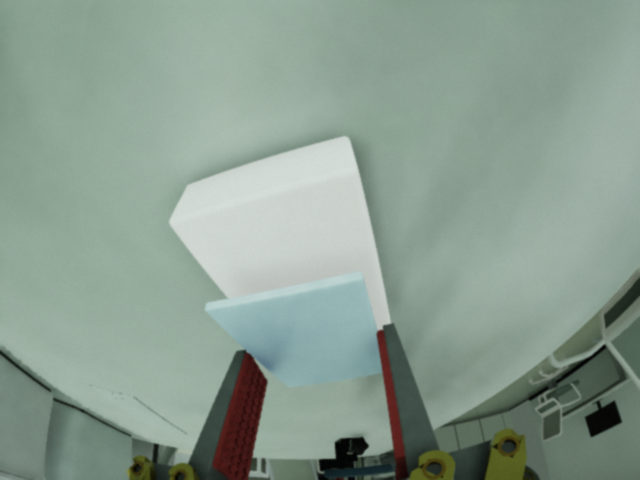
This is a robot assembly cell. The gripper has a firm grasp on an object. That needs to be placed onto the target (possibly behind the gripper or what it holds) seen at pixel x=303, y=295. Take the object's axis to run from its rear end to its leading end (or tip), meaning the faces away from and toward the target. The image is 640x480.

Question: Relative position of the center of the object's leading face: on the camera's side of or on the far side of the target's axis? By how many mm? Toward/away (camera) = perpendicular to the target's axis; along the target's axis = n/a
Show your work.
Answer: Leading end at (313, 343), target at (303, 295)
Gap along the axis ≈ 14.3 mm
Pushed straight on, it lands at (313, 316)
Its miss has a component of 20.5 px away from the camera
Scale that way ≈ 1.27 px/mm
Offset = 20.5 / 1.27 = 16.1 mm
=> far side, 16.1 mm
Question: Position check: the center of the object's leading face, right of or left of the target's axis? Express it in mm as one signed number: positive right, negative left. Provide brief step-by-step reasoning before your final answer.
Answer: Leading end at (313, 343), target at (303, 295)
Gap along the axis ≈ 14.3 mm
Pushed straight on, it lands at (313, 316)
Its miss has a component of 8.8 px right
Scale that way ≈ 2.29 px/mm
Offset = 8.8 / 2.29 = 3.8 mm
=> 3.8
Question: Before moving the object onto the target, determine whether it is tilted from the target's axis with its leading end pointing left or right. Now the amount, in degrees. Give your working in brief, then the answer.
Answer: Leading end at (313, 343)
10 mm back along its center line: (315, 364)
If it were straight, that would be at (314, 364)
The difference has a component of 0.4 px right
At about 2.42 px/mm, that's 0.4 / 2.42 = 0.2 mm
Its rear end leans asin(0.2 / 10) = 1° that way, so its leading end points left
=> left, 1°
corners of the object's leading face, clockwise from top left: (205, 301), (361, 269), (386, 366), (288, 382)
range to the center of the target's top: 12.6 cm
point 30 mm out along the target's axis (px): (304, 362)
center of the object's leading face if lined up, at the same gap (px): (304, 325)
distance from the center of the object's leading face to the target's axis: 16.6 mm
